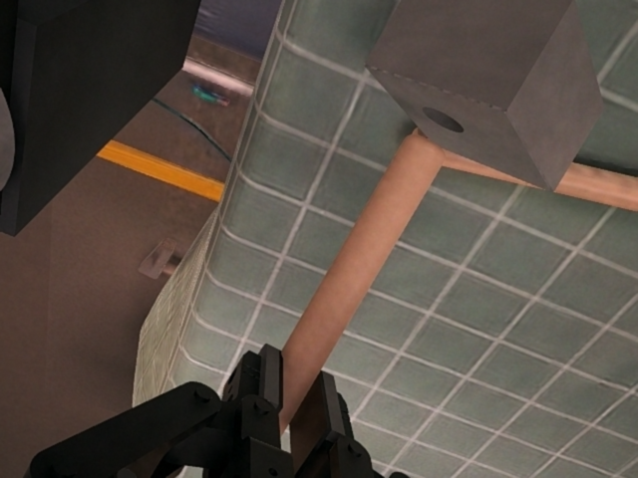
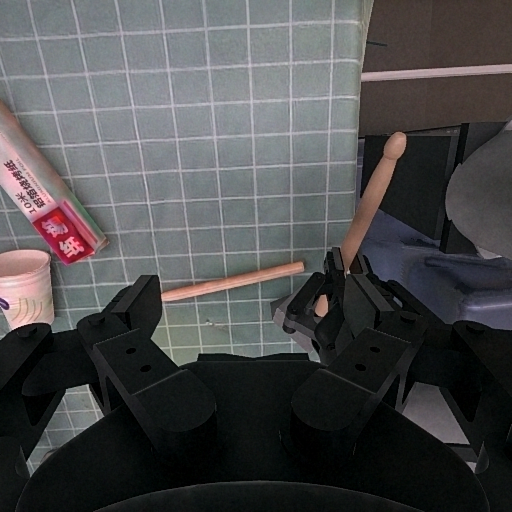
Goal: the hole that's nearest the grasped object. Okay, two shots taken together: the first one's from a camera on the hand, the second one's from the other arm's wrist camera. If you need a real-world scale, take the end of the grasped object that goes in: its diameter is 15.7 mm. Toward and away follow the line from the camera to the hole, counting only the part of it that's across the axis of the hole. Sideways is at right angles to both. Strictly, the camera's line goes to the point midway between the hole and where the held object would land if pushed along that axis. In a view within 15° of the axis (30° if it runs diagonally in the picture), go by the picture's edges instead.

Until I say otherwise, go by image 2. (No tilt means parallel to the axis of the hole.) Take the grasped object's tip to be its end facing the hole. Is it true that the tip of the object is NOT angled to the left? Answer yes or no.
yes
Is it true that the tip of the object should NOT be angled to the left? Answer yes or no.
no
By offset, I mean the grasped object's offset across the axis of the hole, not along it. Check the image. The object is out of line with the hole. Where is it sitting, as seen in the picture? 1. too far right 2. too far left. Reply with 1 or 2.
1
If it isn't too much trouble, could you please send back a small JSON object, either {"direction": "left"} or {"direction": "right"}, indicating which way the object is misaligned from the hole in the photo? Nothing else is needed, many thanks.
{"direction": "right"}
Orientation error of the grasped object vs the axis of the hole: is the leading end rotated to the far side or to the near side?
near side
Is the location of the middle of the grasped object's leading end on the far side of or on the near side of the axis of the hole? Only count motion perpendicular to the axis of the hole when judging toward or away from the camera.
near side
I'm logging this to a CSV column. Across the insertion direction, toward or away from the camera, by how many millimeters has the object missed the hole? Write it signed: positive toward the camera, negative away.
4.8
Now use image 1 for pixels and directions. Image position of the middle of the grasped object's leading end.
(429, 141)
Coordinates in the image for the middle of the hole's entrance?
(442, 120)
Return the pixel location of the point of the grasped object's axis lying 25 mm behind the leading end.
(392, 205)
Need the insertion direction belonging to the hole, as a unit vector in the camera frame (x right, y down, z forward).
[0.51, -0.86, -0.03]
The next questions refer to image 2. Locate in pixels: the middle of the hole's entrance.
(316, 311)
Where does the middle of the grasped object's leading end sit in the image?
(320, 312)
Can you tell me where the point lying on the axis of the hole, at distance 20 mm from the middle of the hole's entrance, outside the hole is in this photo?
(320, 303)
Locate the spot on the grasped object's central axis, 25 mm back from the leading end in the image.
(325, 300)
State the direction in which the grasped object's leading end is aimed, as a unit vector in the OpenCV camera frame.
[-0.10, 0.67, 0.74]
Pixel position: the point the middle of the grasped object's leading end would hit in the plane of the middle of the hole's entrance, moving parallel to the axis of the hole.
(318, 316)
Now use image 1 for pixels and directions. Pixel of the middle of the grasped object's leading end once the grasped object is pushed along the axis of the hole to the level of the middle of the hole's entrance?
(445, 115)
